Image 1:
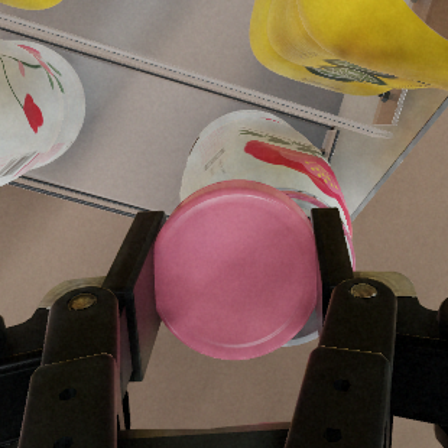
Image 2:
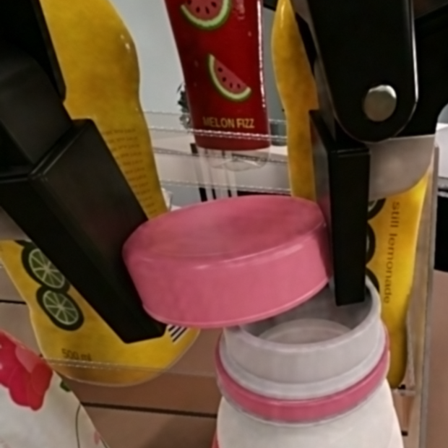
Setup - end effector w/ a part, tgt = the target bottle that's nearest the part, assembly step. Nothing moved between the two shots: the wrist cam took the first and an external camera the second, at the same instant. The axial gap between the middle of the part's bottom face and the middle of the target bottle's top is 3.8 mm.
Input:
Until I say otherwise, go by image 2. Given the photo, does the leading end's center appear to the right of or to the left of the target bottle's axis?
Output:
Left

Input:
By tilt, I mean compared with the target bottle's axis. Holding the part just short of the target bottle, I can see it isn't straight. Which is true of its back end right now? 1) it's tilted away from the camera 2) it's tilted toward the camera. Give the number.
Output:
1

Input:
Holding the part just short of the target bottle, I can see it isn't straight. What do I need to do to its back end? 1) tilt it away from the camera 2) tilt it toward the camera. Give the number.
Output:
2

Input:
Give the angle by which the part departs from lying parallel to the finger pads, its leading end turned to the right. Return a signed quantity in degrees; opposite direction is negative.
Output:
-0.2

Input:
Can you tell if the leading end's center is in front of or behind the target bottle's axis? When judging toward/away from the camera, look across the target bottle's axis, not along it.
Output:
Behind

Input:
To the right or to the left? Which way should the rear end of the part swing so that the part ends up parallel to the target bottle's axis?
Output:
Right

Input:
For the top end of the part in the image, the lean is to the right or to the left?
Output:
left
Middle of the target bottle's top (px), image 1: [287, 280]
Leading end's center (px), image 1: [238, 261]
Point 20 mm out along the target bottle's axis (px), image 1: [296, 308]
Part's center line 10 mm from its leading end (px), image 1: [235, 273]
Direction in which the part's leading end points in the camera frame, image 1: [-0.03, -0.01, 1.00]
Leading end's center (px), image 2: [245, 271]
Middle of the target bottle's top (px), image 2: [304, 296]
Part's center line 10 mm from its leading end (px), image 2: [235, 230]
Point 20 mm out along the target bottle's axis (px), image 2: [300, 210]
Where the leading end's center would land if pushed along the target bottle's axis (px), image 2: [247, 285]
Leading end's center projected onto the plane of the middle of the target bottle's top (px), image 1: [237, 257]

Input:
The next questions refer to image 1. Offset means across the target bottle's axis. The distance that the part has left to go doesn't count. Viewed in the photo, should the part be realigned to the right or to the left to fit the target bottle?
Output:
Right

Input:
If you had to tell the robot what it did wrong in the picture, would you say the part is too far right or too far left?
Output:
I'd say it's too far left.
